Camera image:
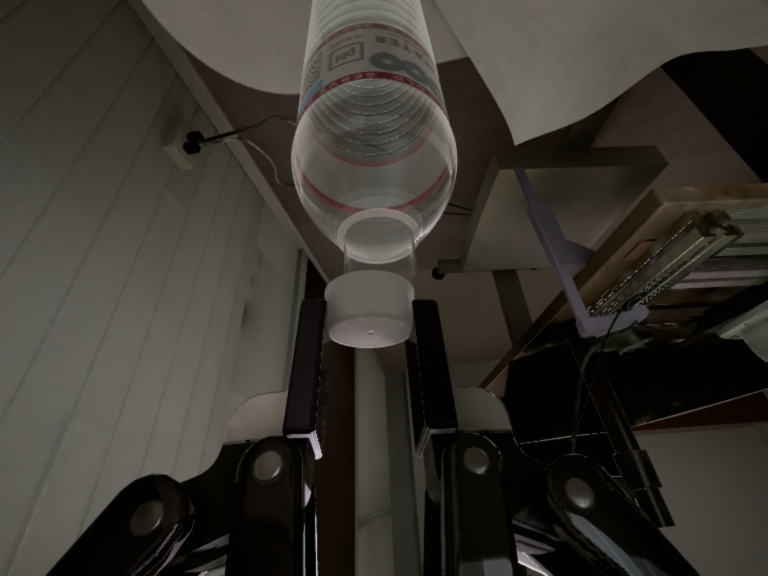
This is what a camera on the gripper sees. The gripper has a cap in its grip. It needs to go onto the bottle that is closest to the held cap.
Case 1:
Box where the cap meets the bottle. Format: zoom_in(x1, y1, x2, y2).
zoom_in(210, 150, 440, 380)
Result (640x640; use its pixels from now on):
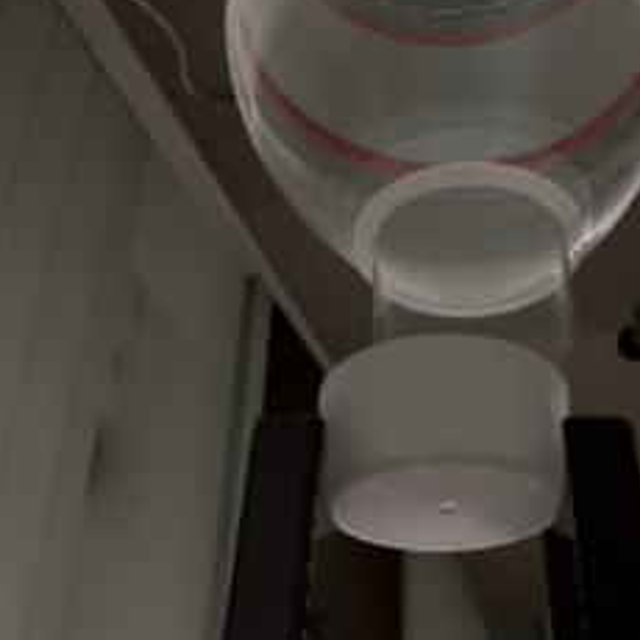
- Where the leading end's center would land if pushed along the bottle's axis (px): (440, 252)
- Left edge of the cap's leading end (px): (320, 405)
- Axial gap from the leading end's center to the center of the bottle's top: 21.2 mm
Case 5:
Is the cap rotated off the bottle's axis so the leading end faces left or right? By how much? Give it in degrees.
1 degree right
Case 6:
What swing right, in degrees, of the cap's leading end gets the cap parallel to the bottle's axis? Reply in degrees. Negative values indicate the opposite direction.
-1
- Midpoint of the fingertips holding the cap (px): (444, 469)
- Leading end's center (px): (444, 401)
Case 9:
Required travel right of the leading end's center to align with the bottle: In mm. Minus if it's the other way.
3.6
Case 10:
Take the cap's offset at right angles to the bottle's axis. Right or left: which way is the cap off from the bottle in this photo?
It's off to the left.
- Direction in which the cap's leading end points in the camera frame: [-0.04, -0.87, 0.50]
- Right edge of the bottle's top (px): (586, 248)
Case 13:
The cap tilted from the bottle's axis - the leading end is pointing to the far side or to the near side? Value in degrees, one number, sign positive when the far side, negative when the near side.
-1
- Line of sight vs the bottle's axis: 51 degrees
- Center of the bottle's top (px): (469, 252)
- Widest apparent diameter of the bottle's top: 235 px
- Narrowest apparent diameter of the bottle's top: 150 px
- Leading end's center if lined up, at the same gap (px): (477, 401)
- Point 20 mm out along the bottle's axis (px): (476, 392)
